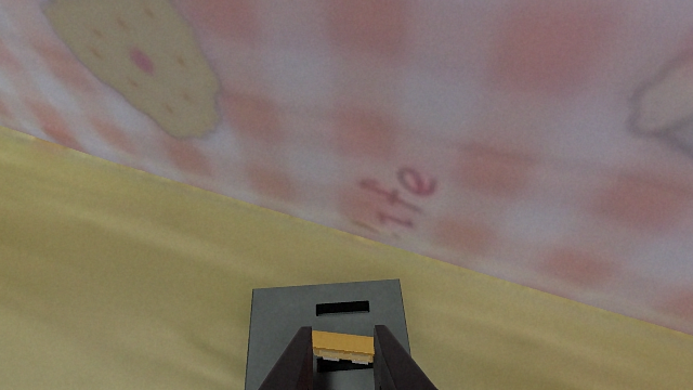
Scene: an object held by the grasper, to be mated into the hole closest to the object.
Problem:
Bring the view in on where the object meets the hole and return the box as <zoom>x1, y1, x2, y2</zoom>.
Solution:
<zoom>280, 270, 400, 390</zoom>
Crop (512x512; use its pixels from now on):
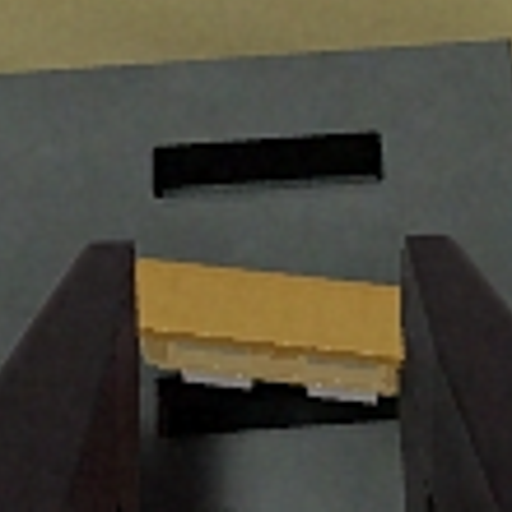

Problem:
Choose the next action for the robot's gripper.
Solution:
Swing the object's upper end 3° down in the image, pivoting on its lower end. Twist it 10° counterclockwise, as seen from its upper end. Shift the object 0.7 mm up in the image. Then push it straight in.

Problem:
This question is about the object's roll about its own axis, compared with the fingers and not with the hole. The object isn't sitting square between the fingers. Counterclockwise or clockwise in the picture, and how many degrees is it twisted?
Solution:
Clockwise, 8°

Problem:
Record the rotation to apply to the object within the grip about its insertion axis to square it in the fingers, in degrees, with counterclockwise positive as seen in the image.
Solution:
+8°

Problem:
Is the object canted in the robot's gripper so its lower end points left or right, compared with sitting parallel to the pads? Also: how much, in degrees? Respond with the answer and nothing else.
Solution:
Right, 2°

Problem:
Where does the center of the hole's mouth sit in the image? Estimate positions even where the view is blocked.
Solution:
(280, 397)

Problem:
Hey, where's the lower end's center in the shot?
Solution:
(280, 388)

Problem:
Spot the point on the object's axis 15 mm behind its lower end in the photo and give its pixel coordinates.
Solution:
(273, 322)

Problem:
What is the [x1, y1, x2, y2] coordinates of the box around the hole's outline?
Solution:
[154, 359, 408, 437]

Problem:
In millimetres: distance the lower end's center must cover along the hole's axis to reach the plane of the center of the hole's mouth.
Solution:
Unclear when looking along the axis: roughly 0 to 13 mm. A look from the side would settle it.

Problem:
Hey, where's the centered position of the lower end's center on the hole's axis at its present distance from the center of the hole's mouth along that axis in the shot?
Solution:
(278, 377)

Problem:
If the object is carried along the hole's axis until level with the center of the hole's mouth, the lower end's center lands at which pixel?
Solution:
(282, 408)
